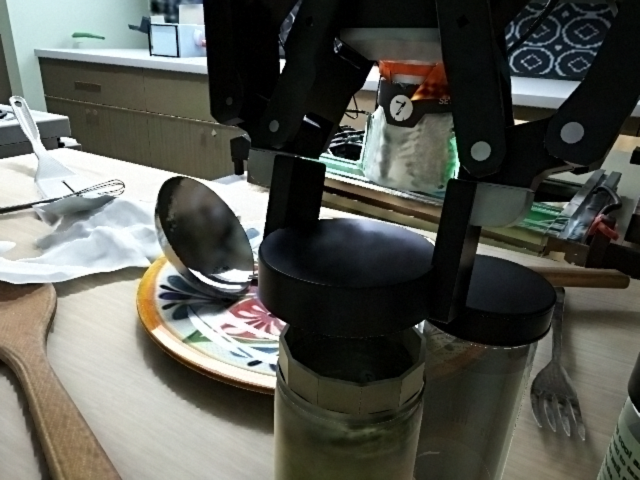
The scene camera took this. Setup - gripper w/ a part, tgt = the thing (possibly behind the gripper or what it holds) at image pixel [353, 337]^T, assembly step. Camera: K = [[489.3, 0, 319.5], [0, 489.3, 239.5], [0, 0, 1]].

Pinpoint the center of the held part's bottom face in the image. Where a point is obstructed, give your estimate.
[346, 289]
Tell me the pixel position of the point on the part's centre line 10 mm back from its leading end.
[348, 257]
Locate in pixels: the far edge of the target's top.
[355, 301]
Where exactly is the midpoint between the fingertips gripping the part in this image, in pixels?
[356, 298]
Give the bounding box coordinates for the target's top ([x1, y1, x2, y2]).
[279, 301, 426, 386]
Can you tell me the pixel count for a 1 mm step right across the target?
3.3
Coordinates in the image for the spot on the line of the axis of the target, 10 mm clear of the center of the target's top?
[355, 309]
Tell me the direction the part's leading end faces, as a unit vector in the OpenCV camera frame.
[-0.02, 0.93, 0.37]
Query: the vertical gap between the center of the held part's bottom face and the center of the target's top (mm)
17
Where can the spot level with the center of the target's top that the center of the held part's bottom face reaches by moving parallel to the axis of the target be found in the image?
[343, 339]
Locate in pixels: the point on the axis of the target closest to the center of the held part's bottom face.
[357, 287]
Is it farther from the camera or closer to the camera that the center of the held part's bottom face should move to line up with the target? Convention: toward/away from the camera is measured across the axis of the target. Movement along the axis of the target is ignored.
farther
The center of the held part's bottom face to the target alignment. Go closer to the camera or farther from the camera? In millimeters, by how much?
2 mm farther
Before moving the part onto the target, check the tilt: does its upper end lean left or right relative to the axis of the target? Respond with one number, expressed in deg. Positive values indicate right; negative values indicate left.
-1
